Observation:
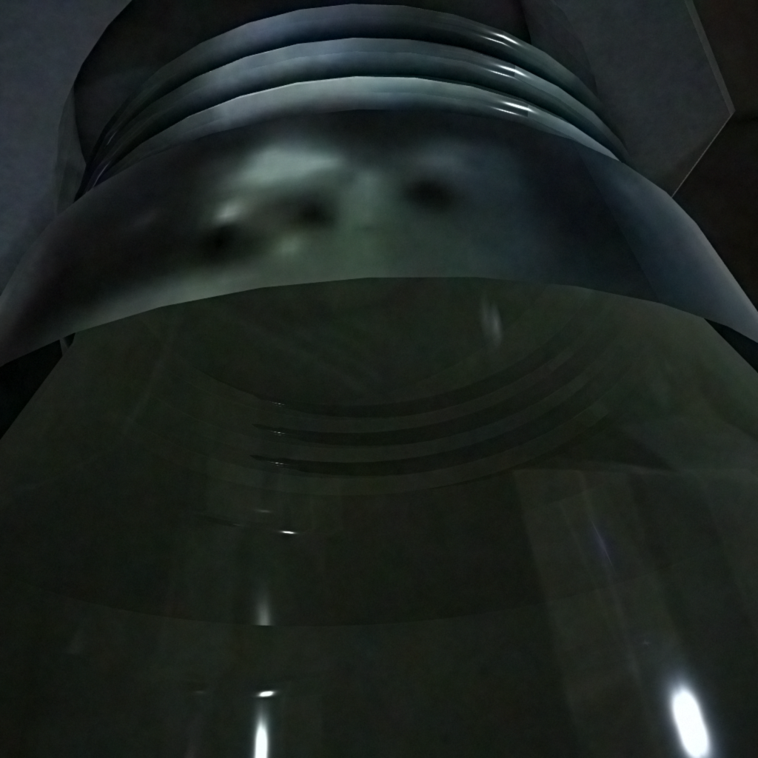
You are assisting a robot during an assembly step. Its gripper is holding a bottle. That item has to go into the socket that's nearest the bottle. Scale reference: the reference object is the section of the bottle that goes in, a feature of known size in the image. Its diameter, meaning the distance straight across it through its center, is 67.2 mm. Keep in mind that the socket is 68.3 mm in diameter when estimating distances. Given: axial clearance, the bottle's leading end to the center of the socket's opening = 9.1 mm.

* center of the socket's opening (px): [348, 237]
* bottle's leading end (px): [363, 277]
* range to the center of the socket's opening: 8.0 cm
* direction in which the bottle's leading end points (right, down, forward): [-0.05, -0.83, 0.55]
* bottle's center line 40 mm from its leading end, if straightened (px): [467, 608]
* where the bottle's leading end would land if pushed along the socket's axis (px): [349, 232]
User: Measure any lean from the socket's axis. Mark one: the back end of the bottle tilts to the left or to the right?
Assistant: left
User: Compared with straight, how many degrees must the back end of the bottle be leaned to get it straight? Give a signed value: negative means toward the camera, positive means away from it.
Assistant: -5°
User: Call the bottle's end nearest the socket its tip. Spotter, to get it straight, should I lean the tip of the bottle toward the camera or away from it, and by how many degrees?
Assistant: Away from the camera, 5°
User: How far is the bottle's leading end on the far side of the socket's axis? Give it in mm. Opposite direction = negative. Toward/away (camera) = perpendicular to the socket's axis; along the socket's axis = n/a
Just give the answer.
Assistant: -1
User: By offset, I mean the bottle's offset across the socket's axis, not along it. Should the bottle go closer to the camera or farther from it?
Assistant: Farther
